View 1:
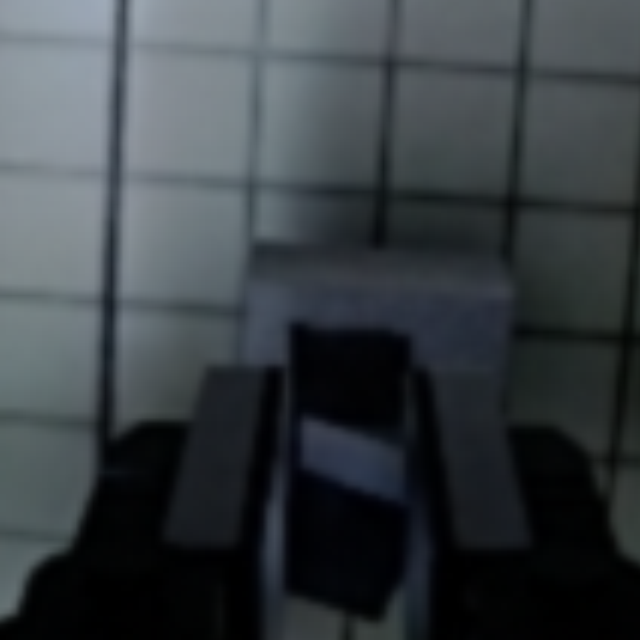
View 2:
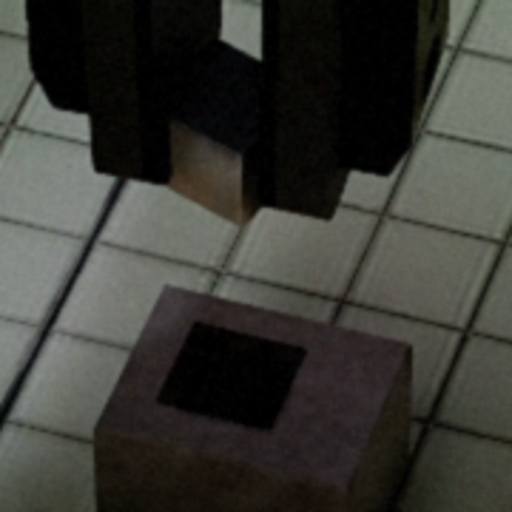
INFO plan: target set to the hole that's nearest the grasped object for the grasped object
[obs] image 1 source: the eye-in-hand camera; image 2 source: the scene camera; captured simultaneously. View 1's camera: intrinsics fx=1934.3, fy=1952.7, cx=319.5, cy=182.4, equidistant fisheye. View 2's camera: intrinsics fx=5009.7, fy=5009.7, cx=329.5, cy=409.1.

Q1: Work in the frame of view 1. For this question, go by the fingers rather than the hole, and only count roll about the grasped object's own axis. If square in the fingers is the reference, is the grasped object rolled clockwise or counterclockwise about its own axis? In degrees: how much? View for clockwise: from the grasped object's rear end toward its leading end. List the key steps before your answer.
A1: Across its leading end, its midline runs from (279, 470) to (401, 512)
Square in the fingers, that would run from (276, 490) to (406, 492)
So it's rolled about 20° clockwise
Answer: Clockwise, 20 degrees

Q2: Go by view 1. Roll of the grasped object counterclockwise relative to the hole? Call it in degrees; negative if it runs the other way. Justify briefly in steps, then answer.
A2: Across its leading end, its midline runs from (279, 470) to (401, 512)
Matched to the hole, that would run from (276, 487) to (406, 495)
So it's rolled about 17° clockwise
Answer: -17

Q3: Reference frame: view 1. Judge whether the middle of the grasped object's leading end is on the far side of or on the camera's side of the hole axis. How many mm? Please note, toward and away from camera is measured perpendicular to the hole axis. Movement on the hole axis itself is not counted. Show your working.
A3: View 1: leading end at (341, 491), hole at (347, 387)
View 2: leading end at (228, 168), hole at (231, 375)
Let g be the gap along the axis, d the offset away from view 1's camera, and s the offset to the right in view 1
s ≈ -0.1 mm
In view 1 it looks 8.9 mm out along the axis: 0.3 g + 0.96 d = 8.9
In view 2 it looks 19.9 mm out along the axis: 0.69 g - 0.69 d - 0.22 s = 19.9
Solving: g = 29.0 mm, d = 0.2 mm
Answer: Far side, 0.2 mm
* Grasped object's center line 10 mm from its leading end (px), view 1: (341, 544)
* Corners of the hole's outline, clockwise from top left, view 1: (290, 324), (413, 333), (404, 449), (283, 440)
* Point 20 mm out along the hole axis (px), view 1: (344, 453)
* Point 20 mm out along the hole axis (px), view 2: (231, 234)
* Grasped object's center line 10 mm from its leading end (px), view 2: (227, 99)
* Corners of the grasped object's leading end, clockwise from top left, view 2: (215, 109), (308, 159), (242, 229), (148, 178)
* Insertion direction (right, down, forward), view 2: [-0.01, 0.69, 0.73]
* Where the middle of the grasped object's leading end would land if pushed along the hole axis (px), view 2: (229, 377)
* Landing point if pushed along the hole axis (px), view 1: (346, 390)
